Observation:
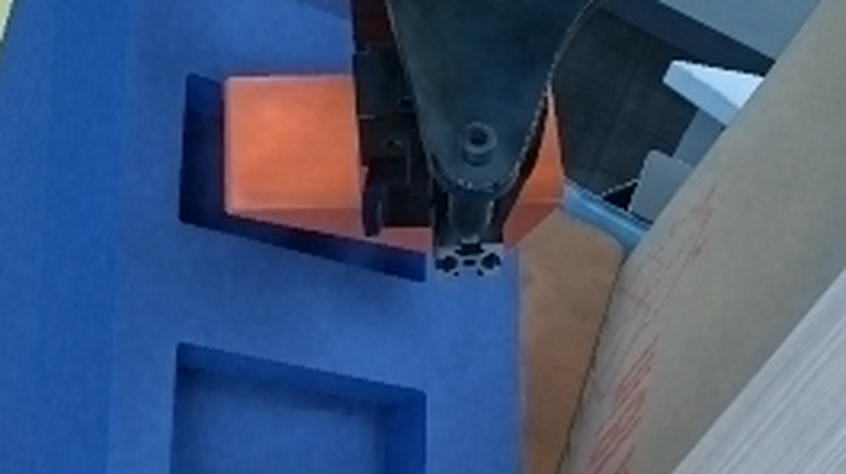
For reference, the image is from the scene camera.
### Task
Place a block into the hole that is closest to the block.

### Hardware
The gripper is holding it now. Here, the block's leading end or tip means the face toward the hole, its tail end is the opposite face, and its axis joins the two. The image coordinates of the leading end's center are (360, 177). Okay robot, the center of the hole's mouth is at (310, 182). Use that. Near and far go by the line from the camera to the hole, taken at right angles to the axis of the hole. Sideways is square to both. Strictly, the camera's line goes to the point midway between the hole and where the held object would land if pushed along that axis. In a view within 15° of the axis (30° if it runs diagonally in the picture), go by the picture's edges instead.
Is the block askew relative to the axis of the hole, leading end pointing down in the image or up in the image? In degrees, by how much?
Down, 13.7 deg

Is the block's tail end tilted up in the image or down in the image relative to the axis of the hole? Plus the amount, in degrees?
Up, 13.7 deg

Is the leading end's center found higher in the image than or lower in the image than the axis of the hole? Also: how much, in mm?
Lower, 3.9 mm

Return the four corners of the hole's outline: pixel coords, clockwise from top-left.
(184, 70), (425, 148), (425, 284), (178, 221)

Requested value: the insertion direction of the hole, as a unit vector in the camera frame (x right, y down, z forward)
[-0.61, 0.17, 0.77]

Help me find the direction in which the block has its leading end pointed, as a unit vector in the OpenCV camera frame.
[-0.47, 0.36, 0.80]

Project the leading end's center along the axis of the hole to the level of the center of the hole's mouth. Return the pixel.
(317, 200)

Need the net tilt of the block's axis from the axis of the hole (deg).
13.7 deg
